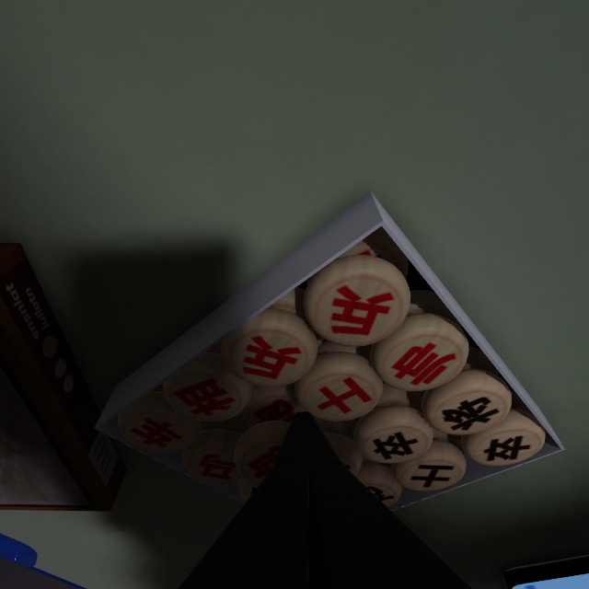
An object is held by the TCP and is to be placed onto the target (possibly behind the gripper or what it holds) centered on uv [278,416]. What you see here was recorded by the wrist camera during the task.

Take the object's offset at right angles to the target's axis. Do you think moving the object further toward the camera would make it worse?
No
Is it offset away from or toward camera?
Away
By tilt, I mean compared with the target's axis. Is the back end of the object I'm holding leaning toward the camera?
Yes.
